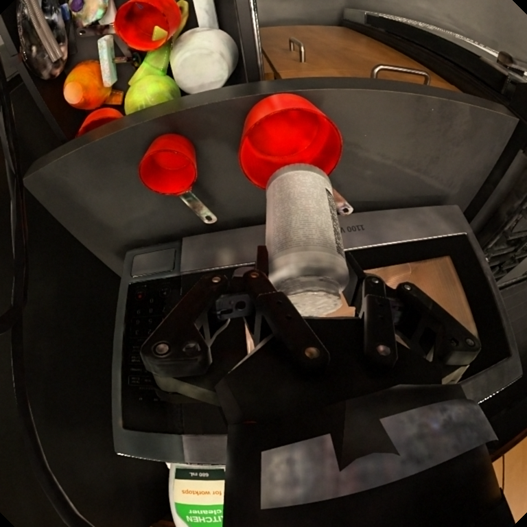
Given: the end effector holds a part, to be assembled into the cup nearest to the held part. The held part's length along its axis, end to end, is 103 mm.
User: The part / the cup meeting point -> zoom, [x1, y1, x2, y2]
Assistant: [140, 60, 420, 340]
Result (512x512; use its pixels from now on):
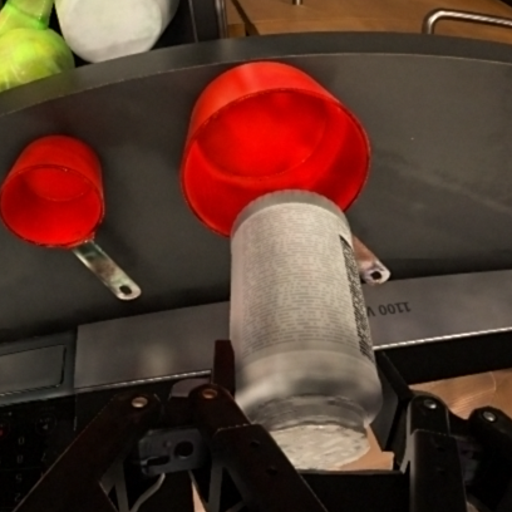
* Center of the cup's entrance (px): [278, 175]
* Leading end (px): [290, 232]
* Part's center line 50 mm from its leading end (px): [298, 320]
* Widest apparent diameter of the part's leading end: 112 px
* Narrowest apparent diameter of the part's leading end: 83 px
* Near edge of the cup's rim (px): [251, 97]
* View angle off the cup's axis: 38°
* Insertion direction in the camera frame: [-0.12, -0.87, 0.49]
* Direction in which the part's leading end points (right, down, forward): [0.02, -0.86, 0.51]
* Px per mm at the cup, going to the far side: 1.6
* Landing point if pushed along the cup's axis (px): [277, 191]
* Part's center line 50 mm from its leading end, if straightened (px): [315, 322]
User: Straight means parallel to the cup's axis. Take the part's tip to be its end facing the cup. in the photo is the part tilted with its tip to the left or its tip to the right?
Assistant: right
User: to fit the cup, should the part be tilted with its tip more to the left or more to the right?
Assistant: left
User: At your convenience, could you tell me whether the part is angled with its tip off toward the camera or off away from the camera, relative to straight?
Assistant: Away
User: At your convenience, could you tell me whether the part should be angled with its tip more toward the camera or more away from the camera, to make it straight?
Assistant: Toward
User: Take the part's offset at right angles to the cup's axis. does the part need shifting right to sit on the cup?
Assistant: yes
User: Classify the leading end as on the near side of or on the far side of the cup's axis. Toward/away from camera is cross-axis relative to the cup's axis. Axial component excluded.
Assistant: Far side
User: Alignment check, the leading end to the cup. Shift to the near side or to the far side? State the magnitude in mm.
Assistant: Near side, 10 mm
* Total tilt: 8°
